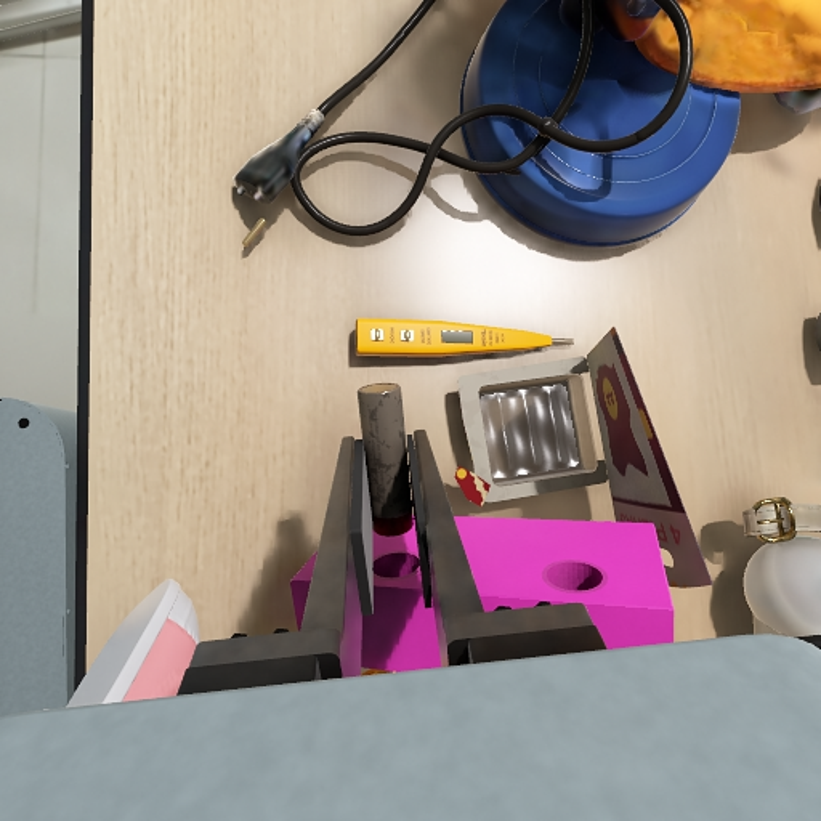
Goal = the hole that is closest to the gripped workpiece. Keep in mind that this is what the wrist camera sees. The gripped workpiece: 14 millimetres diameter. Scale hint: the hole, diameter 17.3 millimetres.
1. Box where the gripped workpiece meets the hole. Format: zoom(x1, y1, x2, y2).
zoom(250, 380, 540, 670)
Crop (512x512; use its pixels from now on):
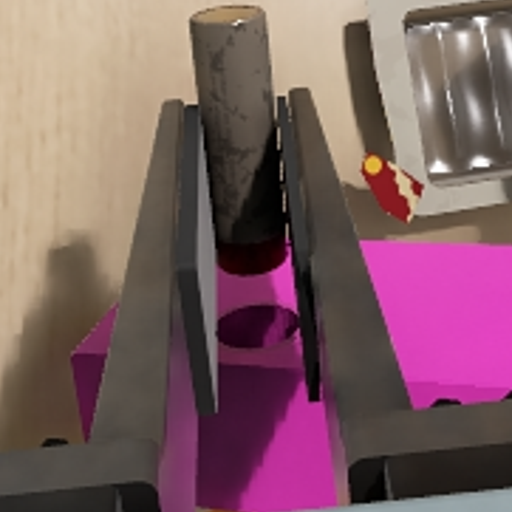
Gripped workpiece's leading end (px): [252, 265]
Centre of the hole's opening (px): [256, 325]
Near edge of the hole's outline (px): [259, 348]
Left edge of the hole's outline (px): [213, 331]
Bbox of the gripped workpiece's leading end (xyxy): [218, 249, 287, 282]
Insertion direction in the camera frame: [0.10, 0.96, 0.25]
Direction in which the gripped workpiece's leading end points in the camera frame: [0.08, 0.96, 0.27]
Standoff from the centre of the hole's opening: 14 mm
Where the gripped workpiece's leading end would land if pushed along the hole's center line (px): [260, 330]
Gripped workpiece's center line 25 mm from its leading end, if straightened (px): [238, 143]

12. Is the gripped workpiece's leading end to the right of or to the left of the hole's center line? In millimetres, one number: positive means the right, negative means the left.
1

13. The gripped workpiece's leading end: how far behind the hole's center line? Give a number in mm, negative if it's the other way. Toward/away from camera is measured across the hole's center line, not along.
-2
